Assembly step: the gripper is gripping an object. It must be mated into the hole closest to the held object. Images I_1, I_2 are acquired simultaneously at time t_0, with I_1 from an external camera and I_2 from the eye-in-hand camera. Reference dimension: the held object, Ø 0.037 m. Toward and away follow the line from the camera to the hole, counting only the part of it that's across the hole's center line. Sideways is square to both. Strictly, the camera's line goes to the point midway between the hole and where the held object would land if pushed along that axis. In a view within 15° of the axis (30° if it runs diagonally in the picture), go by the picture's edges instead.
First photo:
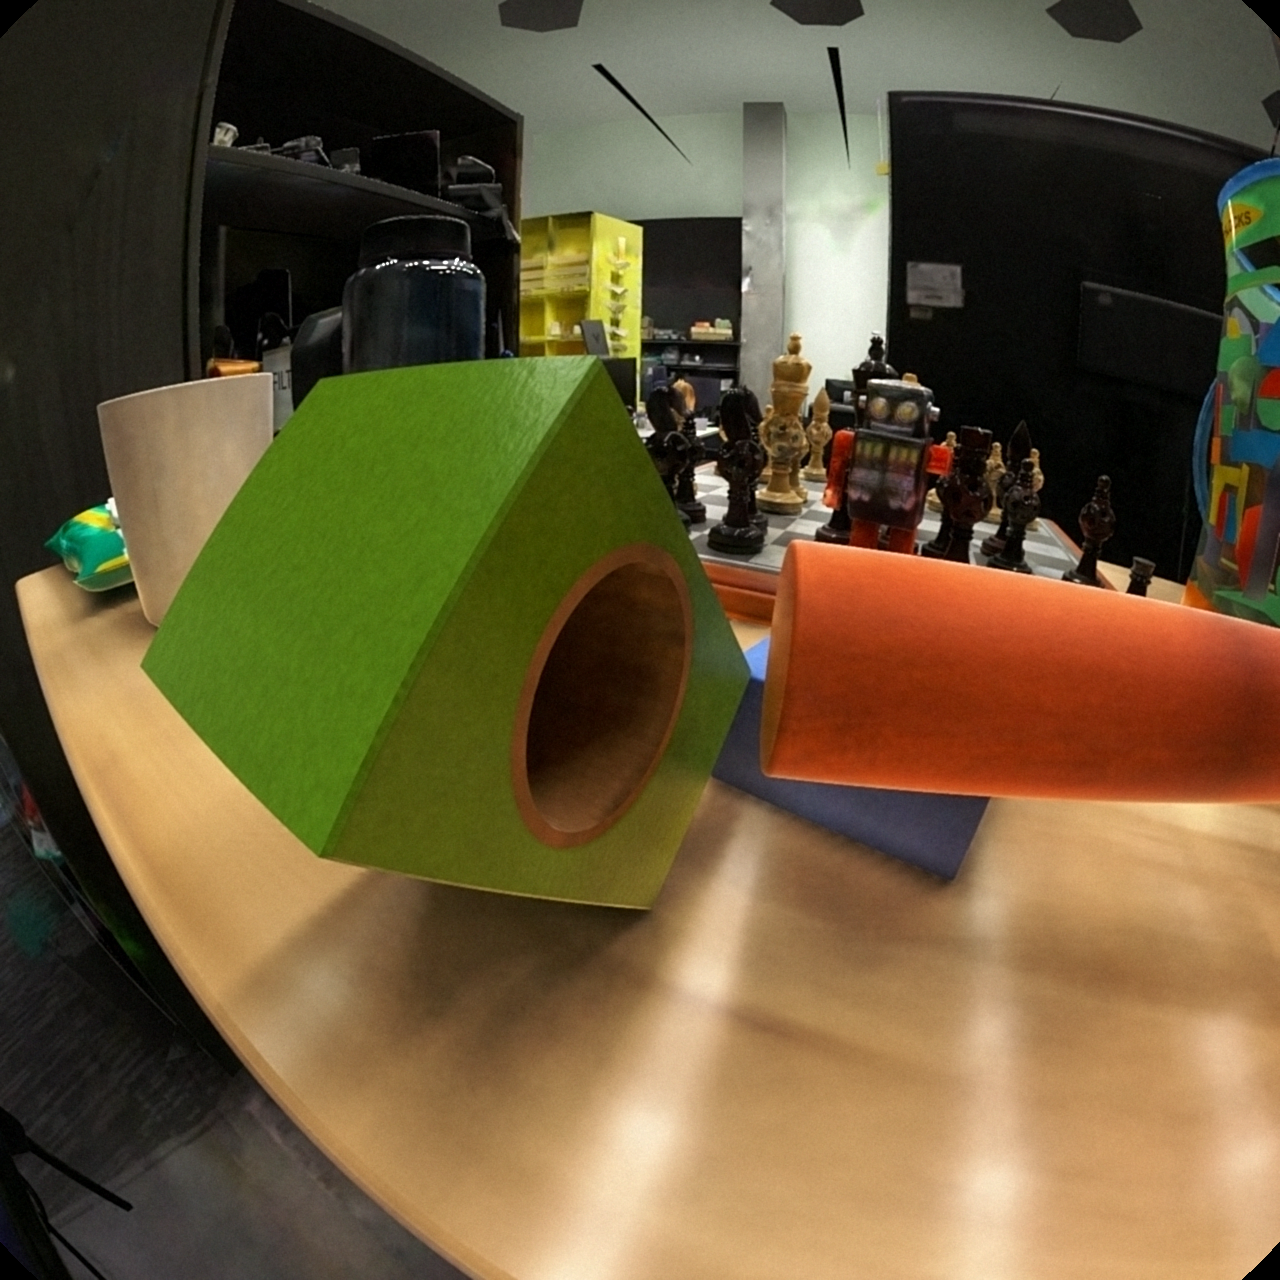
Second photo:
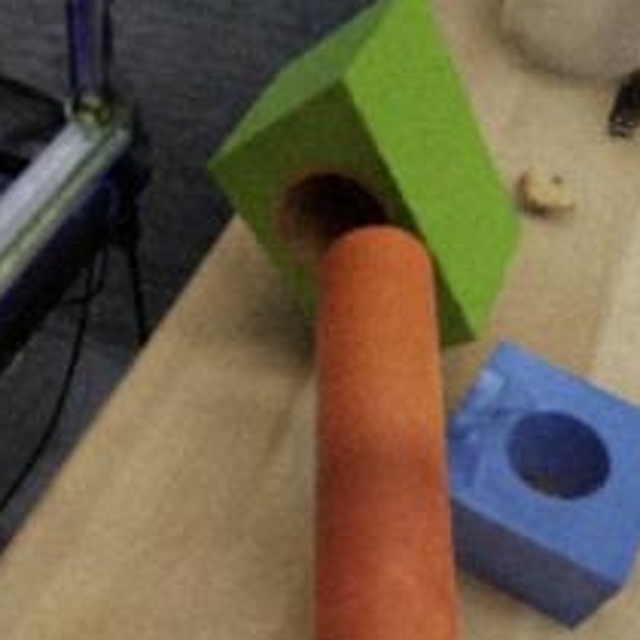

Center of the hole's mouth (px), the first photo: [619, 701]
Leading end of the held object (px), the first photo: [776, 657]
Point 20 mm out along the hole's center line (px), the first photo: [747, 745]
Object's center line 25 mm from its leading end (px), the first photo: [926, 675]
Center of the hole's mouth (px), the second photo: [336, 235]
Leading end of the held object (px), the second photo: [374, 276]
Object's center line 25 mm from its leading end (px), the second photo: [375, 336]
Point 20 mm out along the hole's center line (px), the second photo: [313, 272]
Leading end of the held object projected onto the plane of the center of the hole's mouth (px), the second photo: [391, 244]
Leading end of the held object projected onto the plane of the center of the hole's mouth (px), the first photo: [683, 632]
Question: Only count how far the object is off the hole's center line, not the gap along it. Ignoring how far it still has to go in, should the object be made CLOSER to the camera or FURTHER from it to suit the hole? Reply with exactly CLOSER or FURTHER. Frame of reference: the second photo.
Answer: FURTHER
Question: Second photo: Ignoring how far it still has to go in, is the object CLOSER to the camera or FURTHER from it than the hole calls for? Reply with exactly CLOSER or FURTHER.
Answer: CLOSER
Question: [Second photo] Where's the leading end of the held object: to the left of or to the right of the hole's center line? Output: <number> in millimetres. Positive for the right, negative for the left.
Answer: 17.2
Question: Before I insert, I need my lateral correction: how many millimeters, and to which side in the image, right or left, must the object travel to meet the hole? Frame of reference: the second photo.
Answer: 17.2 mm, left
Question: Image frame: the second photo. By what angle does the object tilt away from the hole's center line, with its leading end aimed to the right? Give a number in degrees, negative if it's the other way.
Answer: -21
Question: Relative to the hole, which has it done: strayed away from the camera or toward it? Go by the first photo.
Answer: away
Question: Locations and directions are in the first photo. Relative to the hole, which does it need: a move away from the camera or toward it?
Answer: toward
